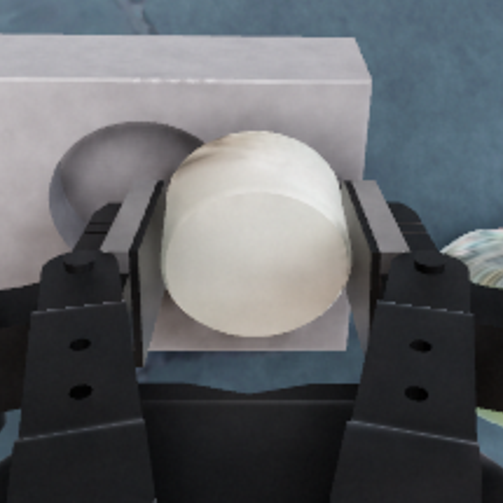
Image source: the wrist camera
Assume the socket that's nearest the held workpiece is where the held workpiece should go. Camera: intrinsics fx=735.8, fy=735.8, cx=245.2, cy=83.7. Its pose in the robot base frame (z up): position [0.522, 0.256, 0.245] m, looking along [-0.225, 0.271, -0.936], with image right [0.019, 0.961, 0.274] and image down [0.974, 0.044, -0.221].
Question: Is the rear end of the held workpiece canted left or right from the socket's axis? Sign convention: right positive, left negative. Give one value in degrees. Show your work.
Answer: Leading end at (253, 208)
20 mm back along its center line: (256, 268)
If it were straight, that would be at (256, 266)
The difference has a component of 0.6 px right
At about 5.11 px/mm, that's 0.6 / 5.11 = 0.1 mm
Its rear end leans asin(0.1 / 20) = 0° that way
Final answer: 0
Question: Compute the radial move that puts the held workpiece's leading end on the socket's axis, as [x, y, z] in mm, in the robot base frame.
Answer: [0.6, -23.4, -7.1]
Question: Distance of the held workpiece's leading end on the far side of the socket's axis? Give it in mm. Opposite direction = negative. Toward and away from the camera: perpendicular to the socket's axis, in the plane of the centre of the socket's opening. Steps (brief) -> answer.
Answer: Leading end at (253, 208), socket at (143, 205)
Gap along the axis ≈ 3.0 mm
Pushed straight in, it lands at (253, 200)
Its miss has a component of 12.3 px toward the camera
Scale that way ≈ 3.76 px/mm
Offset = 12.3 / 3.76 = 3.3 mm
Final answer: -3.3
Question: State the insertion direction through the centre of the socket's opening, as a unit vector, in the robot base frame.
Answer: [-0.61, 0.21, -0.76]
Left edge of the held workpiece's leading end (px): (165, 202)
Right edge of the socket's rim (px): (238, 211)
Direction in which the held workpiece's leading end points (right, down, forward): [-0.02, -0.44, 0.90]
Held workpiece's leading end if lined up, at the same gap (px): (142, 213)
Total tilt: 1°
